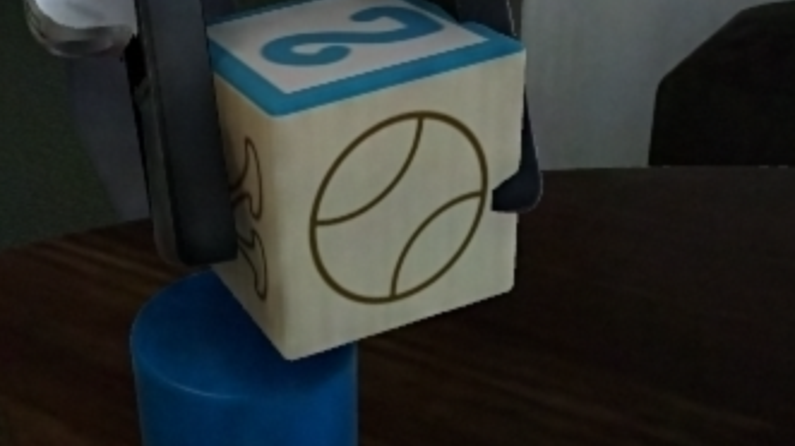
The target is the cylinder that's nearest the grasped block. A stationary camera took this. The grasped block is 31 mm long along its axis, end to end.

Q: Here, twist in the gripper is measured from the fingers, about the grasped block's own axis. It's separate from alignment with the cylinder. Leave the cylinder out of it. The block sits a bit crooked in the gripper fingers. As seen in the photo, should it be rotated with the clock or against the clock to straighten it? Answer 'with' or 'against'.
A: with
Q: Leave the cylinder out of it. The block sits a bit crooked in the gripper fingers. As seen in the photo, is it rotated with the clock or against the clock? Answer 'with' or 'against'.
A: against
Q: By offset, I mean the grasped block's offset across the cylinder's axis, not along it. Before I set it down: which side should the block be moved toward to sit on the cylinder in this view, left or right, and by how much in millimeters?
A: Left, 12.9 millimeters
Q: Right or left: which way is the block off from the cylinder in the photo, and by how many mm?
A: Right, 12.9 mm
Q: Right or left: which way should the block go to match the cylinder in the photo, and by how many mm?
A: Left, 12.9 mm
